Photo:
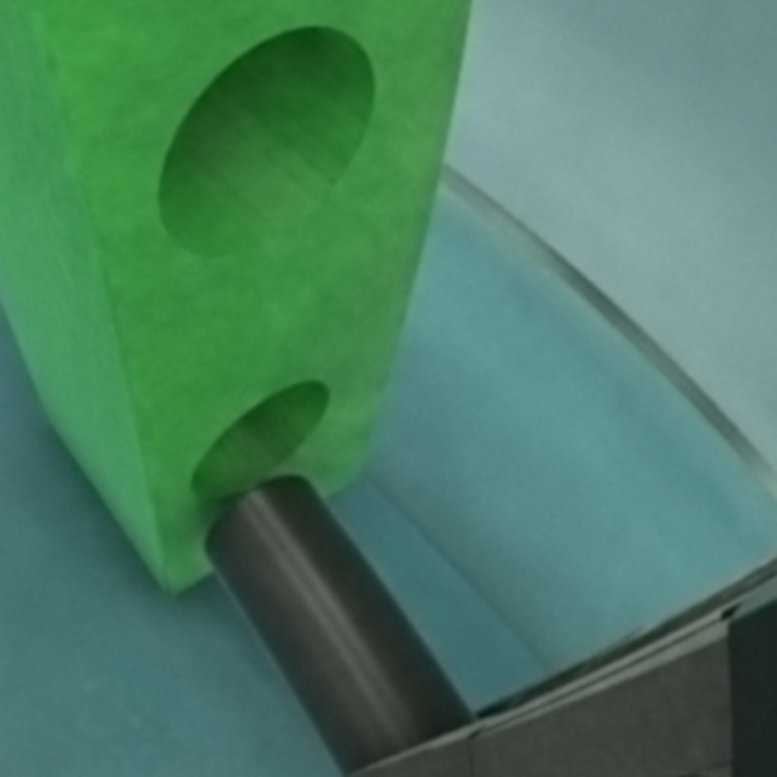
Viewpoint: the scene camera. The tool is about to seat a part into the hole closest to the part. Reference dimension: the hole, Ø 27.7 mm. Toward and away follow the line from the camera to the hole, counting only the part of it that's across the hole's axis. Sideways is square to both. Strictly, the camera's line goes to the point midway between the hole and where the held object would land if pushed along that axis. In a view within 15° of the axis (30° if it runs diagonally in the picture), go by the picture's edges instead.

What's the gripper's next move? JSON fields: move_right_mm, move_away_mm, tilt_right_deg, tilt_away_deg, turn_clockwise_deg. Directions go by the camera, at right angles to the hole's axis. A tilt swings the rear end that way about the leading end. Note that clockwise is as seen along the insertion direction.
{"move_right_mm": 8.2, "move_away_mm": -10.3, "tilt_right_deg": 0, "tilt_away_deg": 8, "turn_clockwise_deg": 0}
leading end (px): (256, 517)
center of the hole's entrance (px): (262, 442)
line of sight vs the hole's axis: 70°
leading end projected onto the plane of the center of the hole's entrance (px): (236, 489)
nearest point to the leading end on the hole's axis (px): (284, 471)
